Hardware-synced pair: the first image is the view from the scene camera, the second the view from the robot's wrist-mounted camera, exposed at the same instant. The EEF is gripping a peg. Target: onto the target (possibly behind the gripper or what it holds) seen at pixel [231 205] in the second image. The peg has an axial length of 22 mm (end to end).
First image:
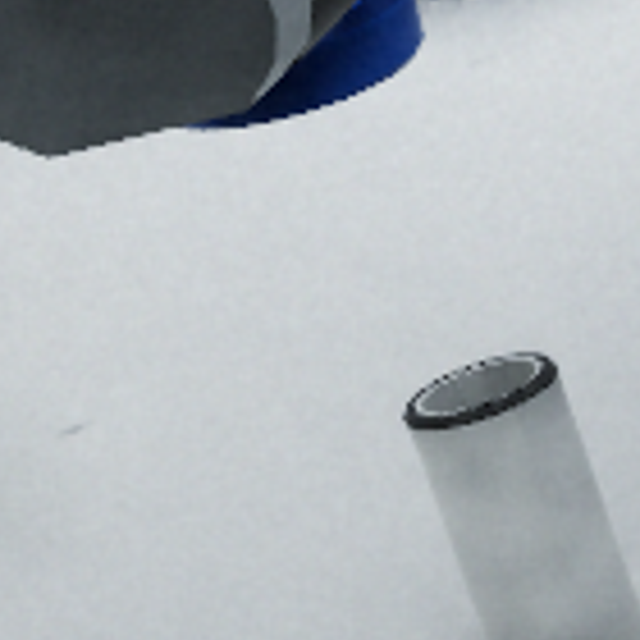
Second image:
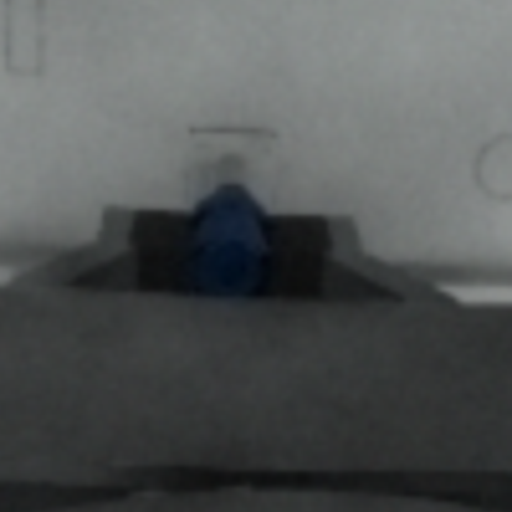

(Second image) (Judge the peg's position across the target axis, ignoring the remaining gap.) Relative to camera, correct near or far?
Far

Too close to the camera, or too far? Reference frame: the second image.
Too close.

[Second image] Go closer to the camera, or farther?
Farther.

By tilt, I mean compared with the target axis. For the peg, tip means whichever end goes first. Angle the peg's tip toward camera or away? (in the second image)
away

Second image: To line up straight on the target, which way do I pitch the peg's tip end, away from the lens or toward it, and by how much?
Away from the lens, 4°
